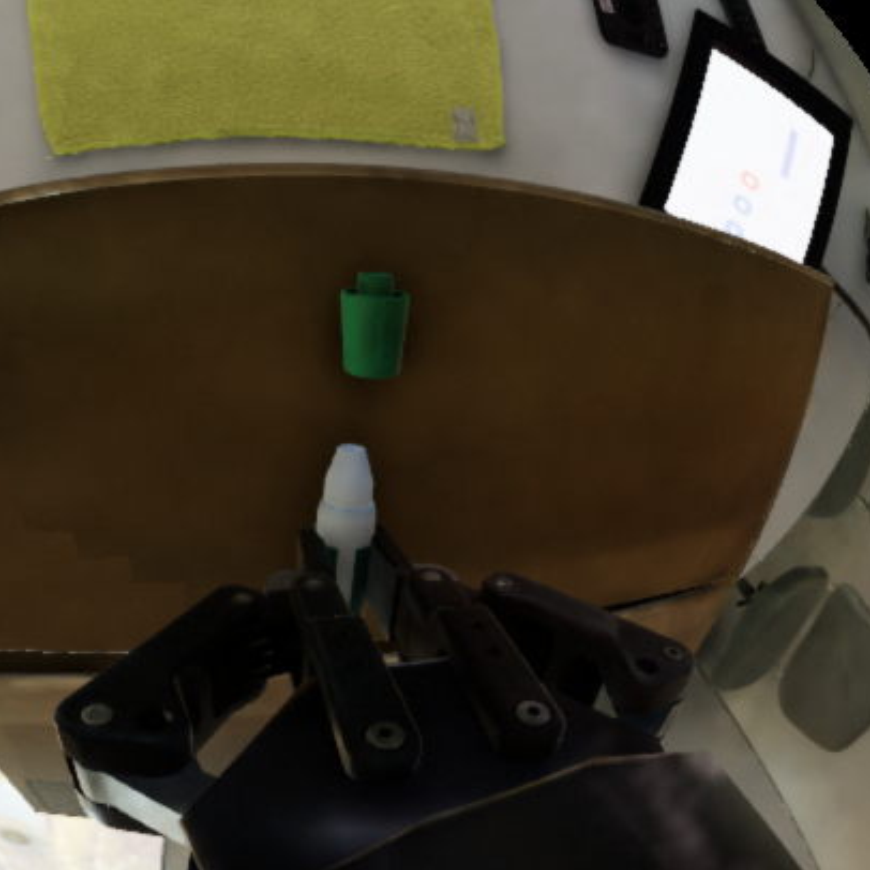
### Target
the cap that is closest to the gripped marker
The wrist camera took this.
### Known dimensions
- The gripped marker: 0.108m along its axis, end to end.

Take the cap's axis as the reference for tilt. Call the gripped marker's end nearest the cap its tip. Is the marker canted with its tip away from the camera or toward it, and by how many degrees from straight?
Tip away from the camera, 9°
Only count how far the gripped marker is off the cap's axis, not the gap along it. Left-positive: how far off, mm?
4 mm
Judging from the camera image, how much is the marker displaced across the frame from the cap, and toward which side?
4 mm toward the left
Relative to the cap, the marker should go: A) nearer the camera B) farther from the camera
B
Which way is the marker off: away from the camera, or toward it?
toward
